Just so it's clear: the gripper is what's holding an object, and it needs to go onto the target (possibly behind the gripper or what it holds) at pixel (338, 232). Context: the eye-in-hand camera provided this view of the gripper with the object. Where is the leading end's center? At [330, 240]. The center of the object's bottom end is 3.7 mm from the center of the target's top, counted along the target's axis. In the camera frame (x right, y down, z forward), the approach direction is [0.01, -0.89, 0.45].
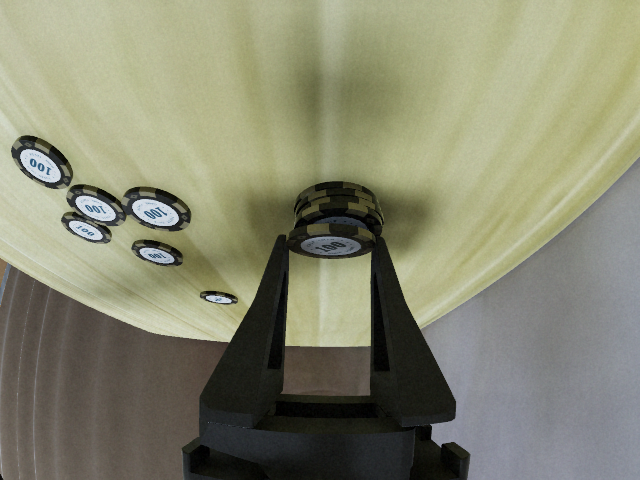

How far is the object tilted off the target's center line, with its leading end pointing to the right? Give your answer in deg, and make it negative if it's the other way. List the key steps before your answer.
Leading end at [330, 240]
10 mm back along its center line: [330, 261]
If it were straight, that would be at [330, 260]
The difference has a component of 0.5 px to the left
At about 2.29 px/mm, that's 0.5 / 2.29 = 0.2 mm
Its tail end leans asin(0.2 / 10) = 1° that way, so its leading end points to the right
So: 1
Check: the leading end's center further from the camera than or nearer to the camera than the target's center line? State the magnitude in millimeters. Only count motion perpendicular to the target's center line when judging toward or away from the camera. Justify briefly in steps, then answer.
Leading end at [330, 240], target at [338, 232]
Gap along the axis ≈ 3.7 mm
Pushed straight on, it lands at [330, 232]
Its miss has a component of 0.3 px further from the camera
Scale that way ≈ 1.05 px/mm
Offset = 0.3 / 1.05 = 0.3 mm
So: 0.3 mm further
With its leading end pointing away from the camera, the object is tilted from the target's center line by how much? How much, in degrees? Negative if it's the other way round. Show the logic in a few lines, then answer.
If it were straight, the object would be seen about 63° from end-on
It's seen about 71° from end-on
Its tail end leans 71 - 63 = 8° further from the camera, so its leading end points nearer to the camera
So: -8
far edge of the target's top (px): [337, 251]
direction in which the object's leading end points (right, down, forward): [0.03, -0.94, 0.33]
